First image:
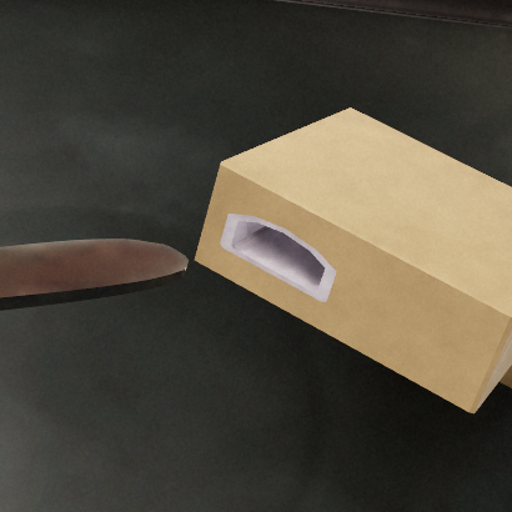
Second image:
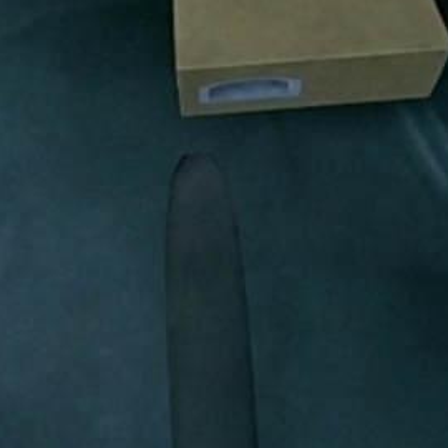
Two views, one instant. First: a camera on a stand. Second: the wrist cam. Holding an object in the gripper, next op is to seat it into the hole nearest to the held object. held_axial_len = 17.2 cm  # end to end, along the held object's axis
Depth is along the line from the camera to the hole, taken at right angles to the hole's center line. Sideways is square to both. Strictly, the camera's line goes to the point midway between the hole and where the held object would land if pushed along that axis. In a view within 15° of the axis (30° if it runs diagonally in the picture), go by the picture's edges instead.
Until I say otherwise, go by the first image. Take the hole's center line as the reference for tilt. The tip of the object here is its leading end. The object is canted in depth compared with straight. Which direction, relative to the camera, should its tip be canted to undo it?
Toward the camera

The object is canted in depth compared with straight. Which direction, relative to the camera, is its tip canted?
Away from the camera

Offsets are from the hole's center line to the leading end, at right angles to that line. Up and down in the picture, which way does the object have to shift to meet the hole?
Down

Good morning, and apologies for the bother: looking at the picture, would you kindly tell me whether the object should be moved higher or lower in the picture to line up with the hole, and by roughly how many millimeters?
Lower, by 6.8 mm

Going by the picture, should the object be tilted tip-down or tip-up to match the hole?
tip-up

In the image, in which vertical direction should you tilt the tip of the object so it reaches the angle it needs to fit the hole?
Up

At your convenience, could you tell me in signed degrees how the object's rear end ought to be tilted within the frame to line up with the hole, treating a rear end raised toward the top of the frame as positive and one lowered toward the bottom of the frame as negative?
-11°

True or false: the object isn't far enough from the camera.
False
